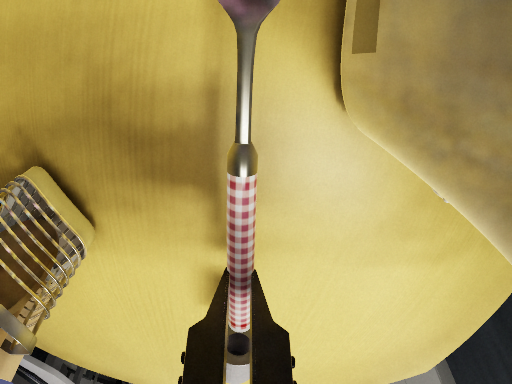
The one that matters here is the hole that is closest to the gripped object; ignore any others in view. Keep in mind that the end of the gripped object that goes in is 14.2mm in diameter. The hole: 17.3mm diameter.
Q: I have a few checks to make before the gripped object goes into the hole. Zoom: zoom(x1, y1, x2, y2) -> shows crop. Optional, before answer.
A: zoom(170, 260, 290, 380)
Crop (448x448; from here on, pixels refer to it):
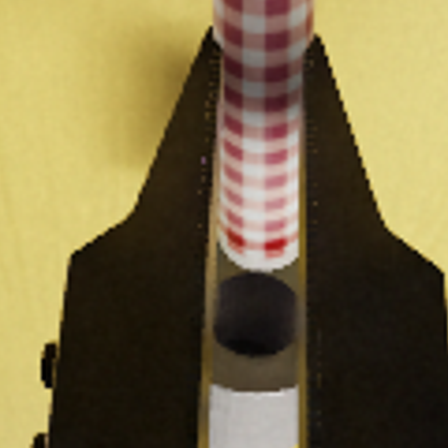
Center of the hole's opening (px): (254, 313)
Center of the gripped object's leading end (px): (262, 238)
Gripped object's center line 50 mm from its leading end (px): (264, 29)
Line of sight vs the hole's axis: 26 degrees
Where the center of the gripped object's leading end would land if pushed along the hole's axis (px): (252, 299)
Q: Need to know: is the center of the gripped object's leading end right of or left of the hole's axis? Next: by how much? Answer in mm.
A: Left, 1 mm
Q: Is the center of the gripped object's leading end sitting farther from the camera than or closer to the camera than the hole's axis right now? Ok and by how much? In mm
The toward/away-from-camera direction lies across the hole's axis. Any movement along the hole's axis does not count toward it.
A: Farther, 3 mm
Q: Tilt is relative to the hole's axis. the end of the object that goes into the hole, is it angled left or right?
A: right
